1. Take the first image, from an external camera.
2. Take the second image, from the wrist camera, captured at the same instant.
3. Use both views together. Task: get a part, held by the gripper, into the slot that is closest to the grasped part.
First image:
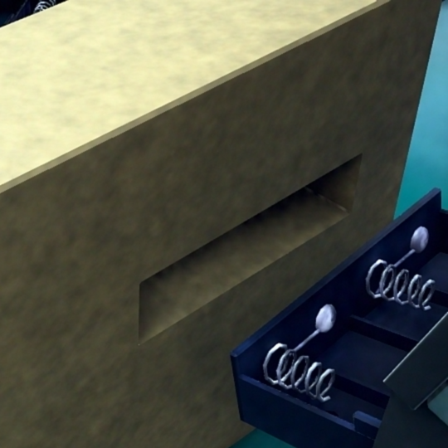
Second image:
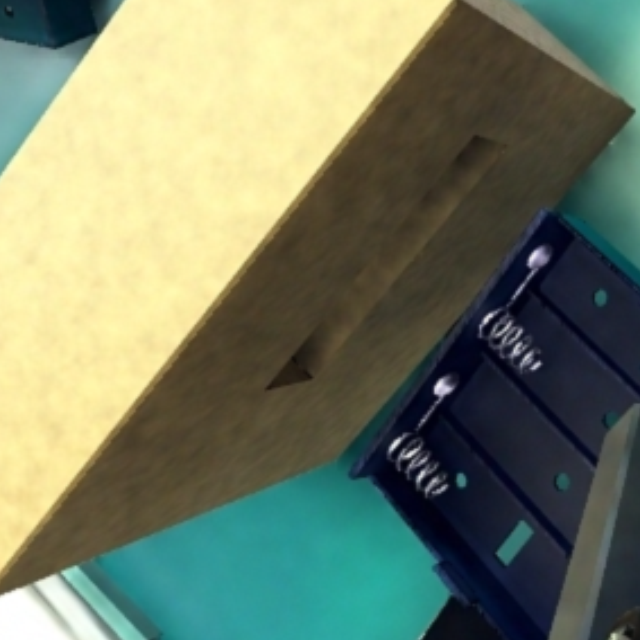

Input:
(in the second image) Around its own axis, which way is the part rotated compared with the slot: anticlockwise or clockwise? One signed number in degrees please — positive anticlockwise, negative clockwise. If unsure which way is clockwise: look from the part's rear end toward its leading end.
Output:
2
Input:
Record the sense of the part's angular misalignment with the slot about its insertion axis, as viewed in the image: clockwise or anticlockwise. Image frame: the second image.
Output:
anticlockwise
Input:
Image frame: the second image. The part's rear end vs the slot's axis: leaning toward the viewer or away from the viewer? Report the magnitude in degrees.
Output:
13 degrees toward
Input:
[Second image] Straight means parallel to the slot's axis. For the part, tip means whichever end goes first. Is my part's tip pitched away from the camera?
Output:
Yes.
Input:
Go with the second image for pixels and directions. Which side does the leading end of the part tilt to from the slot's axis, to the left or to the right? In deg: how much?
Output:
1 degree right
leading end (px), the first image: (339, 296)
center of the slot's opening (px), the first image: (255, 245)
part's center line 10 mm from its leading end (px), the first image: (386, 312)
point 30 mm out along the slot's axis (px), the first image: (378, 322)
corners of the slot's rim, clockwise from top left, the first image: (139, 283), (362, 152), (351, 213), (138, 346)
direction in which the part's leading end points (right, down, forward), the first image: [-0.62, -0.28, 0.73]
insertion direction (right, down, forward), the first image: [-0.60, -0.48, 0.63]
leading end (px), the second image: (462, 344)
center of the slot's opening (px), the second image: (387, 266)
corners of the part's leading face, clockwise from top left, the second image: (538, 203), (580, 216), (397, 464), (343, 472)
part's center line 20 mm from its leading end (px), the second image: (532, 417)
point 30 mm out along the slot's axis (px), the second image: (497, 376)
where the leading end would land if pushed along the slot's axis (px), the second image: (385, 267)
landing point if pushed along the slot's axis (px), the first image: (255, 243)
